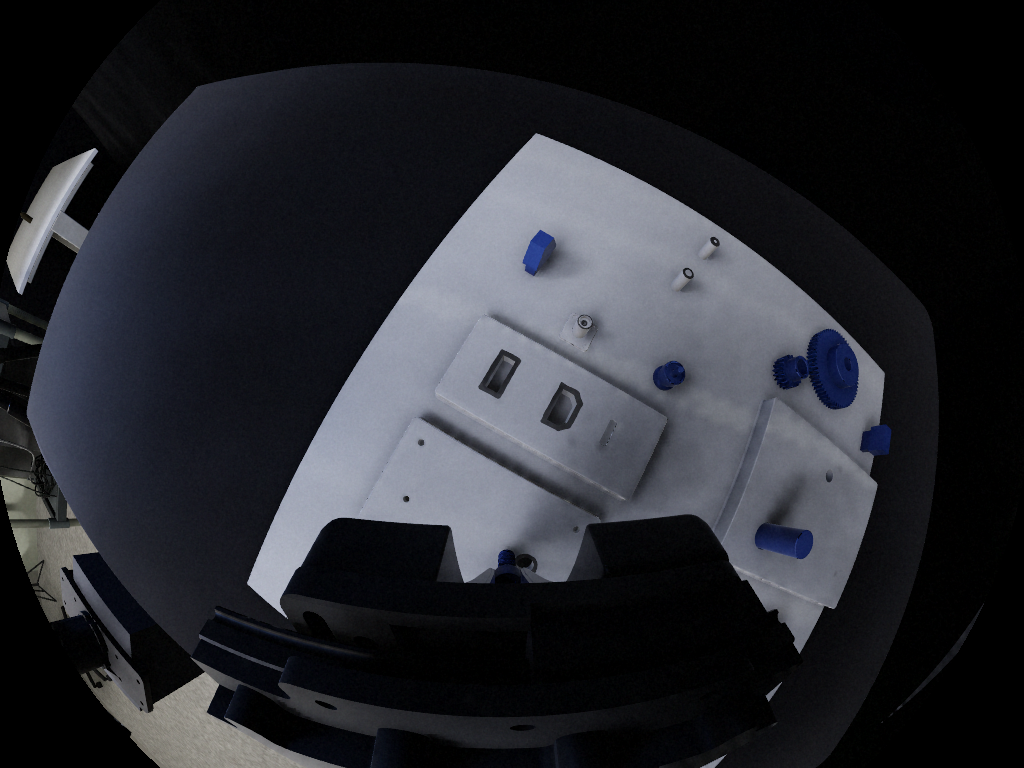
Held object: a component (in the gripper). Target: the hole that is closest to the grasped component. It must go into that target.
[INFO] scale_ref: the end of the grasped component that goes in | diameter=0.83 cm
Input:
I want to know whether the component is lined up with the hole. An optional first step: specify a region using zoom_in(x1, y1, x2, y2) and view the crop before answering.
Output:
zoom_in(470, 490, 570, 590)
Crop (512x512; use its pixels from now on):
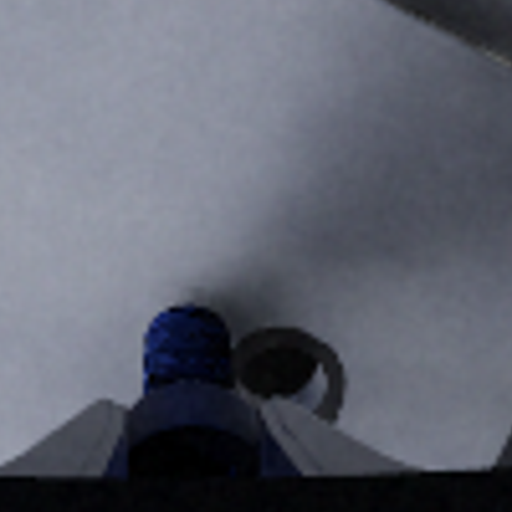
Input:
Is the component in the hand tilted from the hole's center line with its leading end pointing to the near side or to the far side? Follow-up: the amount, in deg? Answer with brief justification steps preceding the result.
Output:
If it were straight, the component would be seen about 16° from end-on
It's seen about 28° from end-on
Its tail end leans 28 - 16 = 12° to the far side, so its leading end points to the near side
=> 12° to the near side
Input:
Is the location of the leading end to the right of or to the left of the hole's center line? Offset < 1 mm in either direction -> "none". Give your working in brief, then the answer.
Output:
Leading end at [187, 338], hole at [281, 387]
Gap along the axis ≈ 1.2 mm
Pushed straight in, it lands at [186, 335]
Its miss has a component of 85.0 px left
Scale that way ≈ 10.19 px/mm
Offset = 85.0 / 10.19 = 8.3 mm
=> left
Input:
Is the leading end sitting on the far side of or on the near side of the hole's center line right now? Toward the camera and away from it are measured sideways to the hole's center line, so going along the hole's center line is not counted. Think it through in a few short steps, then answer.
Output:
Leading end at [187, 338], hole at [281, 387]
Gap along the axis ≈ 1.2 mm
Pushed straight in, it lands at [186, 335]
Its miss has a component of 66.0 px to the near side
Scale that way ≈ 9.39 px/mm
Offset = 66.0 / 9.39 = 7.0 mm
=> near side
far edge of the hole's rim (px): [288, 427]
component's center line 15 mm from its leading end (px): [189, 412]
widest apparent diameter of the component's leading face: 86 px
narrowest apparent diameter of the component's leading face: 72 px
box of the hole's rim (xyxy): [236, 345, 326, 427]
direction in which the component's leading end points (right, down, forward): [-0.03, -0.01, 1.00]
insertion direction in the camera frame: [-0.03, 0.20, 0.98]
